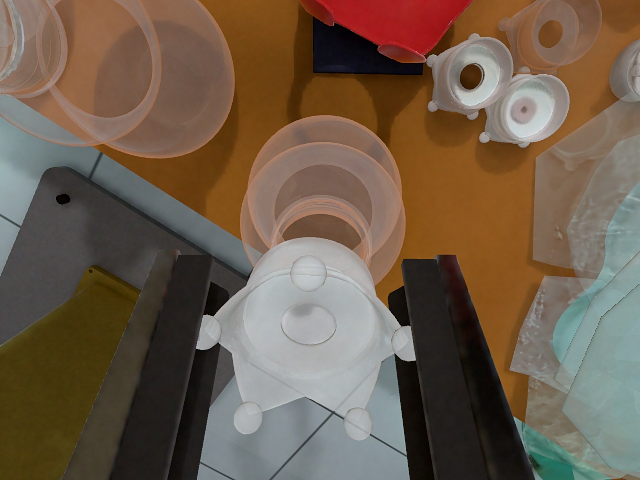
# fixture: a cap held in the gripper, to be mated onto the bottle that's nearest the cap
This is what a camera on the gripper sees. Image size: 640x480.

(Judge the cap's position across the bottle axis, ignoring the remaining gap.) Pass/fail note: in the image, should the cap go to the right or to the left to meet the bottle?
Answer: To the right

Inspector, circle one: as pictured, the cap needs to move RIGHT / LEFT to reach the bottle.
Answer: Right

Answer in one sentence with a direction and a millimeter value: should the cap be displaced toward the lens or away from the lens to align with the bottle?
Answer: It should be displaced 4.0 mm toward the lens.
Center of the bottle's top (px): (319, 256)
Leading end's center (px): (311, 294)
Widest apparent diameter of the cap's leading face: 126 px
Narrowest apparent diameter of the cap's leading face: 106 px
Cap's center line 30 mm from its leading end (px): (304, 367)
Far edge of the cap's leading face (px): (307, 343)
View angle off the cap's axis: 34°
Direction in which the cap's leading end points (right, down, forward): [0.03, -0.41, 0.91]
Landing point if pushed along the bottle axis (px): (314, 266)
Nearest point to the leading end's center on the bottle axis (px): (317, 283)
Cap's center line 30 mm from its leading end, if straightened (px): (304, 358)
